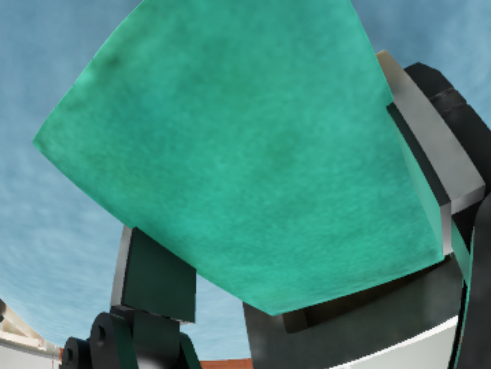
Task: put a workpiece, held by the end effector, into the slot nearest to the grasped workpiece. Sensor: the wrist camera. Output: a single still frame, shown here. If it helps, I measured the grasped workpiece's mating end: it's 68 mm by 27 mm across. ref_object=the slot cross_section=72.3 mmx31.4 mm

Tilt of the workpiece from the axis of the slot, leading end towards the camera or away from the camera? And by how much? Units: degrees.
3° towards

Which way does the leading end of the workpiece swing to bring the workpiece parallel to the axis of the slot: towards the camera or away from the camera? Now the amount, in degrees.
3° away

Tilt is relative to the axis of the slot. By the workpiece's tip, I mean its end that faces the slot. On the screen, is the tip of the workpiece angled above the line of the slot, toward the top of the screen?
No

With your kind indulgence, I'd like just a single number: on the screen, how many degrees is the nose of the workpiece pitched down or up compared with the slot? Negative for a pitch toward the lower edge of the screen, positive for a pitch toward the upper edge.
-10°

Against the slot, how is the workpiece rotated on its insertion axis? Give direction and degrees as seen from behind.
Clockwise 6°

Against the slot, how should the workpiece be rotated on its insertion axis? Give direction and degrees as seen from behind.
Anticlockwise 6°

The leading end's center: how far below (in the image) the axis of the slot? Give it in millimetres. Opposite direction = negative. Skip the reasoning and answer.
-1.0
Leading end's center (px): [347, 264]
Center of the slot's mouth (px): [351, 269]
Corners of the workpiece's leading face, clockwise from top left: [270, 261], [420, 202], [445, 261], [271, 317]
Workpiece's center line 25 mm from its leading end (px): [318, 233]
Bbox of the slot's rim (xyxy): [272, 191, 453, 336]
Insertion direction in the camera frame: [0.60, 0.49, 0.64]
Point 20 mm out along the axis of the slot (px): [328, 257]
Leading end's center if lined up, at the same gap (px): [345, 266]
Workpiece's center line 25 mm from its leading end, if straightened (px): [314, 246]
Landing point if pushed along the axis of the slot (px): [354, 267]
